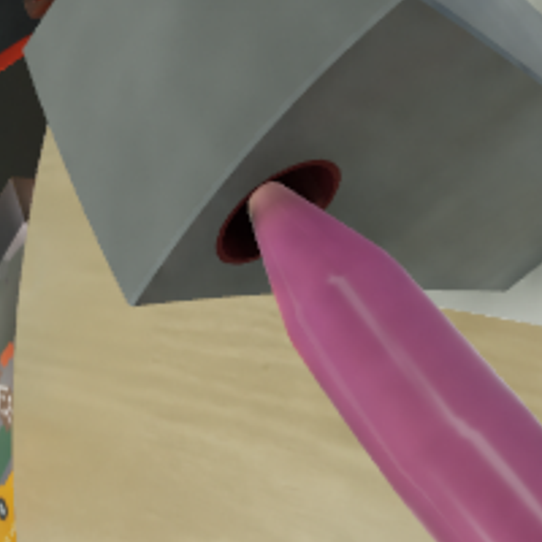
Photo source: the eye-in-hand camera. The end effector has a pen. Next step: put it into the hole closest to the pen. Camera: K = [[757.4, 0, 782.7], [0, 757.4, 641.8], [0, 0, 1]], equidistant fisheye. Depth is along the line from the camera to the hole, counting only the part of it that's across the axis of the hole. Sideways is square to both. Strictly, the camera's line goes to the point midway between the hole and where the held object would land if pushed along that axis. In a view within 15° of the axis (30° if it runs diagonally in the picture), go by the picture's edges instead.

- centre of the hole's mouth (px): (278, 213)
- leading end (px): (261, 193)
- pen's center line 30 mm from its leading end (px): (474, 468)
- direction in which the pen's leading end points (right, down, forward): [-0.62, -0.75, -0.24]
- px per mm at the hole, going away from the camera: 5.0
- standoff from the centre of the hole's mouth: 2.7 mm
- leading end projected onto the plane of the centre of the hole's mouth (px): (248, 170)
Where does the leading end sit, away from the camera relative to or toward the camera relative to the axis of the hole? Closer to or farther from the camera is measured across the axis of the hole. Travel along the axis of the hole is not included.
toward
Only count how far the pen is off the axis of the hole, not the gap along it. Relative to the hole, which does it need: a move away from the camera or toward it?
away
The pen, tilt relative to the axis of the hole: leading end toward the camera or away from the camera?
away
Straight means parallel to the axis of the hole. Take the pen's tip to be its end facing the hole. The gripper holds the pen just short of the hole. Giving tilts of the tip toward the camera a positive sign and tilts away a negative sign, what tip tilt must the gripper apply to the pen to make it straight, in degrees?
+6°
